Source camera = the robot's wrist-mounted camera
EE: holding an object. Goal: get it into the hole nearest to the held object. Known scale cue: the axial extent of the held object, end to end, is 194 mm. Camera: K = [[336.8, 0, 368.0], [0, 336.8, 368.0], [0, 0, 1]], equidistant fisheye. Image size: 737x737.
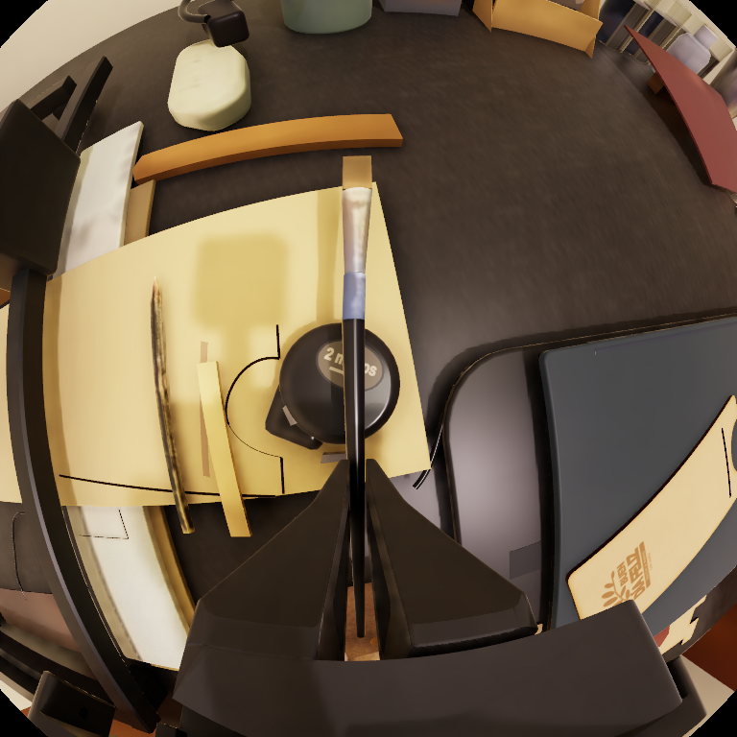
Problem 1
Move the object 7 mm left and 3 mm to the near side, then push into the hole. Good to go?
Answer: Not yet. That move goes the wrong way. Tilt the object's back end 4 degrees left and 3 degrees to the far side, pivoting on its leading end. Shift the object 7 mm right and 3 mm to the near side. Then slide it straight in.

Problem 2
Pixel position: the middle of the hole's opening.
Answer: x=377, y=641

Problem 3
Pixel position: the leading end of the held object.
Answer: x=360, y=635

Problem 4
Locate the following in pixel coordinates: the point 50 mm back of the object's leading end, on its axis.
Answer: x=358, y=536

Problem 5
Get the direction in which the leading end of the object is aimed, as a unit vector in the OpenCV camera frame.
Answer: [0.01, 1.00, -0.03]

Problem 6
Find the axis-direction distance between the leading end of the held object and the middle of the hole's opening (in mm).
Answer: 2 mm

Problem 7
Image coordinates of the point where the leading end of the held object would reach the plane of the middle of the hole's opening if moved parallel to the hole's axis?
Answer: x=361, y=638

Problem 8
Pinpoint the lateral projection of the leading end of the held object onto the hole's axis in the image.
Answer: x=377, y=637

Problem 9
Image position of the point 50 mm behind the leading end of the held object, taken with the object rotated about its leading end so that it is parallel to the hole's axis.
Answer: x=348, y=534
